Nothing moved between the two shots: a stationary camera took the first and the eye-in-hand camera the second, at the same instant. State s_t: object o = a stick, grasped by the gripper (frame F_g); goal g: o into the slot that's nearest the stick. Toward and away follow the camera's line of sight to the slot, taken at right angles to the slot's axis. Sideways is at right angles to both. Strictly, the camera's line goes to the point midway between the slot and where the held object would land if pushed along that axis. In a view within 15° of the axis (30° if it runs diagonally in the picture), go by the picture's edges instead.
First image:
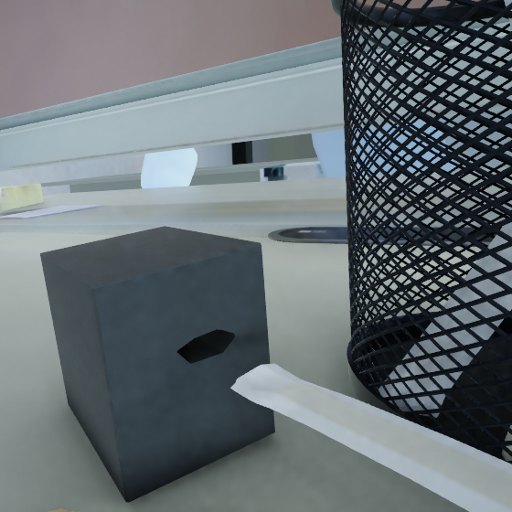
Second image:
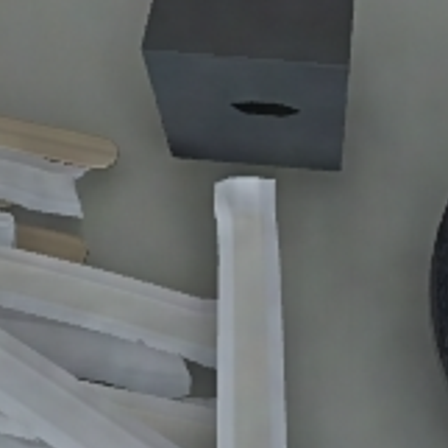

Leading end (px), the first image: (250, 375)
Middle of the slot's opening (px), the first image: (206, 345)
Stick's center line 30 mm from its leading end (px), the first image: (489, 489)
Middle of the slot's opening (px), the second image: (264, 108)
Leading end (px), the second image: (245, 178)
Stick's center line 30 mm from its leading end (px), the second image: (248, 362)
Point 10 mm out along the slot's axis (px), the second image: (257, 158)
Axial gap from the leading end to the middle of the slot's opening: 14.2 mm
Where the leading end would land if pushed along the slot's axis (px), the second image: (255, 106)
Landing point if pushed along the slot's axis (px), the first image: (199, 345)
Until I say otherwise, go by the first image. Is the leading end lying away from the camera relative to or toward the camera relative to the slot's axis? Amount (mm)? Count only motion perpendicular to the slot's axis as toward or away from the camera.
Toward, 1.6 mm
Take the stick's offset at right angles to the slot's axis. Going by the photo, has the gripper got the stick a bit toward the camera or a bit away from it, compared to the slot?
A bit toward the camera, 1.6 mm.
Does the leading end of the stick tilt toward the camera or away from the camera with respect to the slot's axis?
Toward
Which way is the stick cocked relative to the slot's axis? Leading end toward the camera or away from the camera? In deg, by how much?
Toward, 7°
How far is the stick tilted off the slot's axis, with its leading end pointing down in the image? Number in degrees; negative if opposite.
5
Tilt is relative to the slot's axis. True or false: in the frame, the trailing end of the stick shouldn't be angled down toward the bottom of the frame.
False
